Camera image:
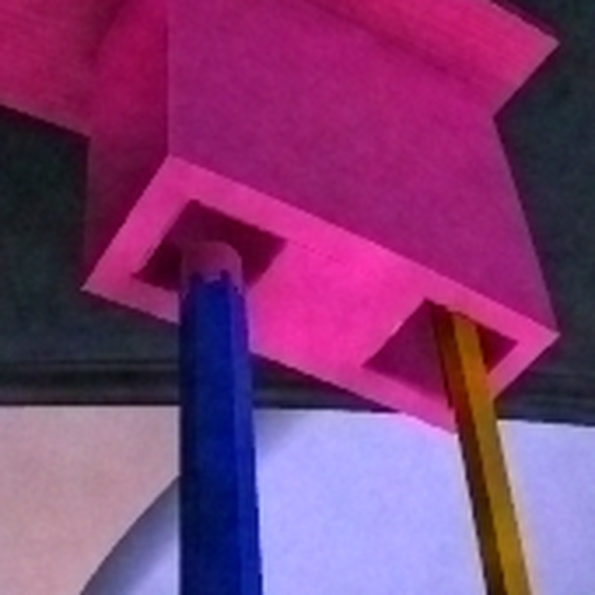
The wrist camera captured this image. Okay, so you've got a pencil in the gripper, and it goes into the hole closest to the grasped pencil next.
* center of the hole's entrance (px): [209, 258]
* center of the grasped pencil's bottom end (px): [211, 261]
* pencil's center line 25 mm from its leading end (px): [214, 345]
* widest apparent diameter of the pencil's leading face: 60 px
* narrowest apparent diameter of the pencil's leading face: 48 px
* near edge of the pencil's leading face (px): [210, 237]
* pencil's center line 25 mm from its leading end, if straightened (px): [216, 356]
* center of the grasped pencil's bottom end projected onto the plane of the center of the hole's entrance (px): [211, 257]

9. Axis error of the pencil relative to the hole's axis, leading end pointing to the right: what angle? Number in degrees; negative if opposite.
0.5

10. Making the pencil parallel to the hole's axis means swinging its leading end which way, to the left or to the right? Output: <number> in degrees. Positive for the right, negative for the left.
-0.5

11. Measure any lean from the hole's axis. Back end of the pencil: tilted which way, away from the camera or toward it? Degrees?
Toward the camera, 5.5°

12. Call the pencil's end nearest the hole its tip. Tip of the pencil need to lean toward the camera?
Yes
